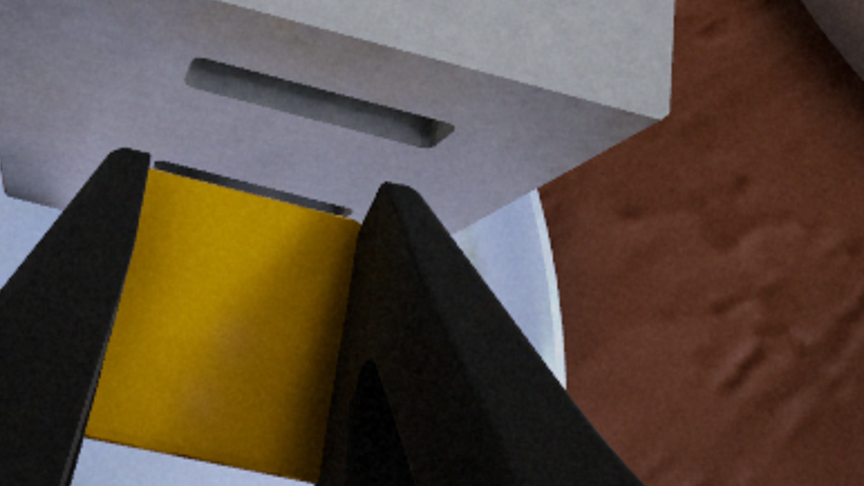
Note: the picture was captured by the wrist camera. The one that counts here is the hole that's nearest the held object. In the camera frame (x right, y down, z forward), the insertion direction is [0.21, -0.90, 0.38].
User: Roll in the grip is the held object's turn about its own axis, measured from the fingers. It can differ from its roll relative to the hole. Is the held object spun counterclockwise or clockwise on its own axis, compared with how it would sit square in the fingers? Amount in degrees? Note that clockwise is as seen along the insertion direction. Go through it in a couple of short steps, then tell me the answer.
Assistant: Across its leading end, its midline runs from (129, 166) to (364, 225)
Square in the fingers, that would run from (127, 169) to (368, 223)
So it's rolled about 6° clockwise
Final answer: Clockwise, 6°
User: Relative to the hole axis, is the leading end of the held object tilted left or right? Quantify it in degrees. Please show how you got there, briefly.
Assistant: Leading end at (249, 196)
20 mm back along its center line: (204, 425)
If it were straight, that would be at (200, 424)
The difference has a component of 3.6 px right
At about 11.88 px/mm, that's 3.6 / 11.88 = 0.3 mm
Its rear end leans asin(0.3 / 20) = 1° that way, so its leading end points left
Final answer: Left, 1°
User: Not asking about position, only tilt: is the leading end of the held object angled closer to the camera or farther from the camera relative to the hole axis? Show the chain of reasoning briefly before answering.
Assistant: If it were straight, the held object would be seen about 74° from end-on
It's seen about 78° from end-on
Its rear end leans 78 - 74 = 4° farther from the camera, so its leading end points closer to the camera
Final answer: Closer
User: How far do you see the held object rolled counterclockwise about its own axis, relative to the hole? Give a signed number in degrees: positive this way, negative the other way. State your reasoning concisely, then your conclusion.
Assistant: Across its leading end, its midline runs from (129, 166) to (364, 225)
Matched to the hole, that would run from (127, 168) to (368, 224)
So it's rolled about 6° clockwise
Final answer: -6
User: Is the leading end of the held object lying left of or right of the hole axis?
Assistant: Left
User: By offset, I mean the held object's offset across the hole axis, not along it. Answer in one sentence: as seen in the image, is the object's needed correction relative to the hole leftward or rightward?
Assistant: Its needed correction is rightward.
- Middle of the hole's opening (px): (317, 104)
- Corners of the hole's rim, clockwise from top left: (192, 54), (460, 125), (430, 150), (182, 85)
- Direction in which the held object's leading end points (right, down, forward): [0.19, -0.93, 0.32]
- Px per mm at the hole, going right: 10.6
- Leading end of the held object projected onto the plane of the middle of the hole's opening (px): (270, 95)
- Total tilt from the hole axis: 4°
